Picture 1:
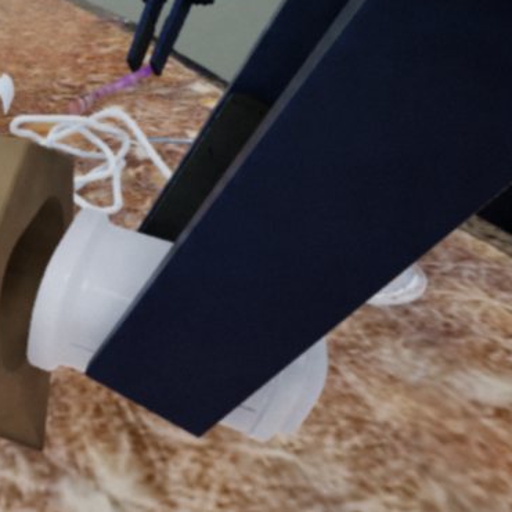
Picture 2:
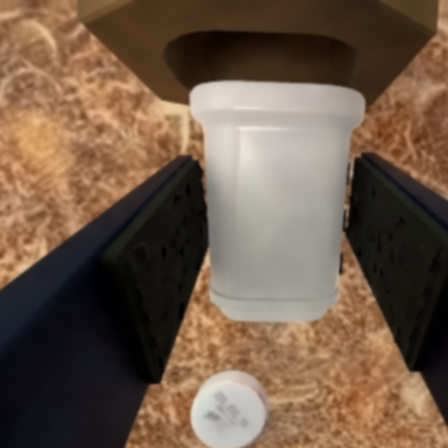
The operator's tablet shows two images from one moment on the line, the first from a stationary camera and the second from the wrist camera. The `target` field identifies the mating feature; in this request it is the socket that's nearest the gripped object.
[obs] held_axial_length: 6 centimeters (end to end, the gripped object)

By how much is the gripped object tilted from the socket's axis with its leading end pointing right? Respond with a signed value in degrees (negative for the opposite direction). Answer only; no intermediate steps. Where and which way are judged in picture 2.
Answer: 0
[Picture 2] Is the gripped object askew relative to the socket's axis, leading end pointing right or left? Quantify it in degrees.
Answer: 0 degrees
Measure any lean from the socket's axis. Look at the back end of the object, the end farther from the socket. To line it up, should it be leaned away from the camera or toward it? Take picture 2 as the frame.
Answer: Toward it
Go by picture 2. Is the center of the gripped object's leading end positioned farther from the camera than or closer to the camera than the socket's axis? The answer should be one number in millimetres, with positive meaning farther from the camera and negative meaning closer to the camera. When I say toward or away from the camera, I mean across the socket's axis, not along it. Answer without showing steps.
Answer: 1.6
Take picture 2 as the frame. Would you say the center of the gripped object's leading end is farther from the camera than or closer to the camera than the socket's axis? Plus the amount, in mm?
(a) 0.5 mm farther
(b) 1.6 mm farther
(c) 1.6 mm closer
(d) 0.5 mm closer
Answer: b
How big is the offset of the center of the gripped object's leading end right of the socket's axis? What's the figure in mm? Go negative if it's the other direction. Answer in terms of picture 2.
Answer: 3.5
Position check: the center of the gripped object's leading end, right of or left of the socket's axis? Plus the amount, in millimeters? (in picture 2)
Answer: right, 3.5 mm
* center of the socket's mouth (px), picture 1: x=35, y=281
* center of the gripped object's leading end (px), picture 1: x=58, y=282
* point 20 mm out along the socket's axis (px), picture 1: x=112, y=297
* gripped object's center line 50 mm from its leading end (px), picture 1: x=261, y=350
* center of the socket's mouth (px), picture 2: x=265, y=76
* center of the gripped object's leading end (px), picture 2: x=278, y=99
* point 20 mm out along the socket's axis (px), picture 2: x=264, y=156
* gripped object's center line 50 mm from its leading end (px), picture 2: x=275, y=277
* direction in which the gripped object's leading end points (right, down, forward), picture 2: [0.03, -0.97, -0.26]
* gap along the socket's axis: 5.0 mm
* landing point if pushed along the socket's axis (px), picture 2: x=278, y=79
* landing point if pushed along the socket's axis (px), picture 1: x=40, y=278
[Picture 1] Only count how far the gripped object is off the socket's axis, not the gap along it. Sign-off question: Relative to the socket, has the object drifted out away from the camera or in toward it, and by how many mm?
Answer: Out away from the camera, 3.7 mm
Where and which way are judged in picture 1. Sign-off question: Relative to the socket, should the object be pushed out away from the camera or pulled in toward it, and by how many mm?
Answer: In toward the camera, 3.7 mm
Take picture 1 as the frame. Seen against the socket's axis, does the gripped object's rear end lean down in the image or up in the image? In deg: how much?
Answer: down, 7 degrees
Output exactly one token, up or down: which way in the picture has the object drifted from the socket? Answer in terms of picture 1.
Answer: up
